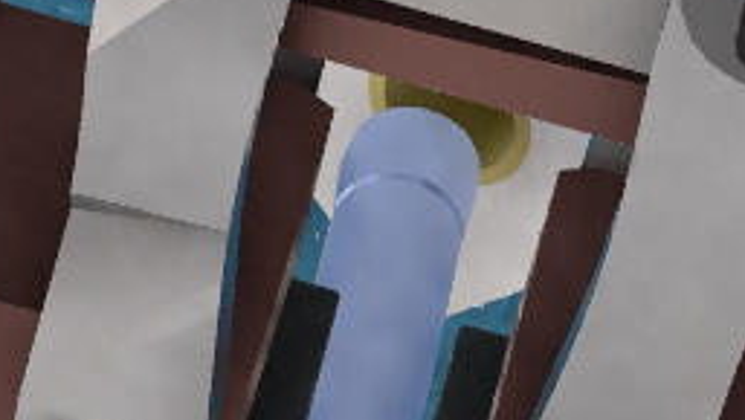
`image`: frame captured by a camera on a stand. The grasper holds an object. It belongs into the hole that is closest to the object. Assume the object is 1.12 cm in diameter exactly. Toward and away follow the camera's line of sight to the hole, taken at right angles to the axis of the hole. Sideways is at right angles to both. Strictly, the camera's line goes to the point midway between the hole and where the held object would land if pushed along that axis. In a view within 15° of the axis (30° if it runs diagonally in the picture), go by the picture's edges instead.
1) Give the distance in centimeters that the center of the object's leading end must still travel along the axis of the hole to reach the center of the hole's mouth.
0.7 cm

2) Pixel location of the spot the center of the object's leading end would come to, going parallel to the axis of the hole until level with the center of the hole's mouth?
[450, 112]

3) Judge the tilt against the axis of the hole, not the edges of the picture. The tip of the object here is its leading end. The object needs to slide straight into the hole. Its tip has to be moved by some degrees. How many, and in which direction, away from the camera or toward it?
14.0 degrees, toward the camera.

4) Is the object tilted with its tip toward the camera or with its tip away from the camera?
It's tilted 14.0° with its tip away from the camera.

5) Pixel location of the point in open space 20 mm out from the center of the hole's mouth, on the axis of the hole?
[336, 247]

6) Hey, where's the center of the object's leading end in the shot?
[414, 156]

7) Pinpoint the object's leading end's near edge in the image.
[448, 108]

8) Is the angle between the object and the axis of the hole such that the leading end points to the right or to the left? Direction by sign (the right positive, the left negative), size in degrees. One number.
-14.1

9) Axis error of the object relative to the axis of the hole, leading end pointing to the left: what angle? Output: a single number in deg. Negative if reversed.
14.1

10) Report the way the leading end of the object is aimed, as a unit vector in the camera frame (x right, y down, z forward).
[0.05, -0.55, 0.84]

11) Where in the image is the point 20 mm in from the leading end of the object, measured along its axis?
[381, 295]

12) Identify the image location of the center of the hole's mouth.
[449, 110]

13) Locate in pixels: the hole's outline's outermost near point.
[482, 69]

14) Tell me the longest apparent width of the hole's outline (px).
145

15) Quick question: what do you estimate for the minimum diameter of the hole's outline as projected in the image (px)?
104

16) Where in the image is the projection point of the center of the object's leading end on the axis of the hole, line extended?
[413, 153]

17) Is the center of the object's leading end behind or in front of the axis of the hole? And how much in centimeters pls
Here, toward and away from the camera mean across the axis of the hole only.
0.0 cm

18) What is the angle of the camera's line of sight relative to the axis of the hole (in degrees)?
44.0
